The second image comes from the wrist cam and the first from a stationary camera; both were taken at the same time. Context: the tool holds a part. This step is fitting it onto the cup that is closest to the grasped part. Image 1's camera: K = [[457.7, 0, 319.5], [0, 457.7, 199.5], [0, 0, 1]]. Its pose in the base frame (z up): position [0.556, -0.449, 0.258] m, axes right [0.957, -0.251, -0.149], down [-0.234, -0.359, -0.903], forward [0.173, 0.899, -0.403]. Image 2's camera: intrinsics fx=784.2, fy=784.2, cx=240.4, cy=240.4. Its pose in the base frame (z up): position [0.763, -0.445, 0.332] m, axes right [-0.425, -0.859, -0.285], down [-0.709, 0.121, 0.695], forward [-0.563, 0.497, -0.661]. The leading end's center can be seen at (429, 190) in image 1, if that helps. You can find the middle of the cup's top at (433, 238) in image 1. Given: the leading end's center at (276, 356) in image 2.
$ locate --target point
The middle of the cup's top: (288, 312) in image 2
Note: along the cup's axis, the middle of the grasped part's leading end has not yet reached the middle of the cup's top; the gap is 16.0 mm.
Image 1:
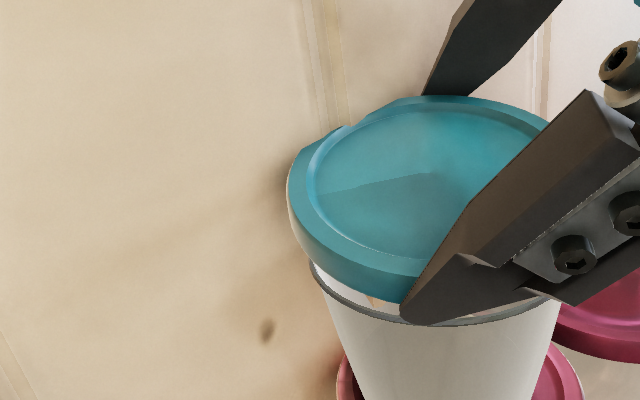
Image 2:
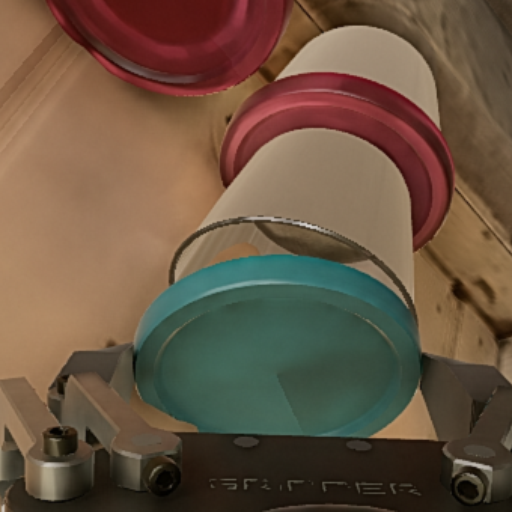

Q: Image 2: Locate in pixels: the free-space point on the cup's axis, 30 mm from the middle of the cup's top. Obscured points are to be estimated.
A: (261, 395)
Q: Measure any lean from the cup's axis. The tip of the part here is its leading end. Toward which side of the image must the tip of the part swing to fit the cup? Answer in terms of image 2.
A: Right
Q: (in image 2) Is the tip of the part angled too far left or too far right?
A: Too far left
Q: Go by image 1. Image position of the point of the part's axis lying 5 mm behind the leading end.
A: (429, 176)
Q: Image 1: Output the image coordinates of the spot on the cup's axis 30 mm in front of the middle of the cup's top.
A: (428, 143)
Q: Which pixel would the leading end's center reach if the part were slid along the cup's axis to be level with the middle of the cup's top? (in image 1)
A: (432, 239)
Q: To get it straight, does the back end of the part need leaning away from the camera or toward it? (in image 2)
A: Away from the camera
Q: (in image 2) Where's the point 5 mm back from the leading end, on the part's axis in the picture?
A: (276, 370)
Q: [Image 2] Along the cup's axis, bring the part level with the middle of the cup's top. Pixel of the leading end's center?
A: (289, 314)
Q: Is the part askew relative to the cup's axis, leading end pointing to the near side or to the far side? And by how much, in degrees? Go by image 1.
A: Far side, 16°
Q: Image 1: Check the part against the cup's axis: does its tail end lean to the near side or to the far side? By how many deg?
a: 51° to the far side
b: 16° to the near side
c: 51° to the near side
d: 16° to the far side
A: b
